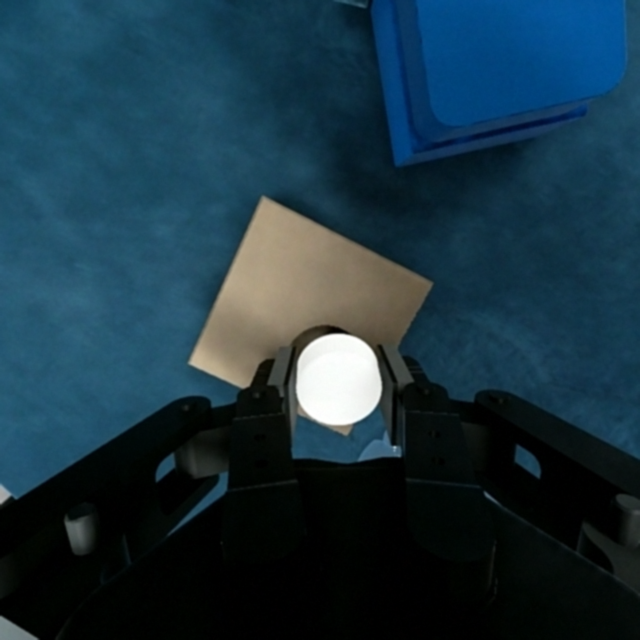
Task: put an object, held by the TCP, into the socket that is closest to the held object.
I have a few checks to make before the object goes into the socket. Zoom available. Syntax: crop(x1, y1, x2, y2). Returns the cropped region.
crop(260, 290, 420, 450)
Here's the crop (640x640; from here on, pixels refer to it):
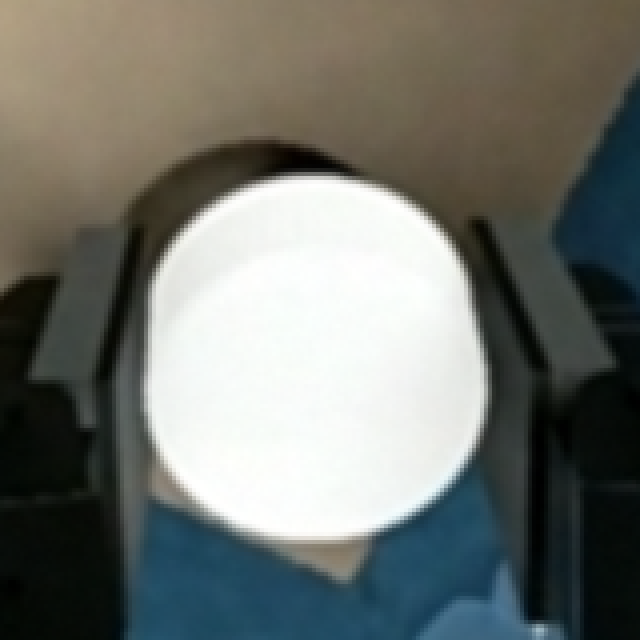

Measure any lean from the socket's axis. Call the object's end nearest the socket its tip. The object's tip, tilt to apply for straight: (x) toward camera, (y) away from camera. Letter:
y
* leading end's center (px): (309, 322)
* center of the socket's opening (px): (259, 296)
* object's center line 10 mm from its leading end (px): (314, 376)
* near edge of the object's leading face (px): (300, 175)
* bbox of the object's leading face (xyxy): [147, 175, 471, 458]
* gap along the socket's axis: 9.2 mm
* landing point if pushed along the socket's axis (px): (306, 291)
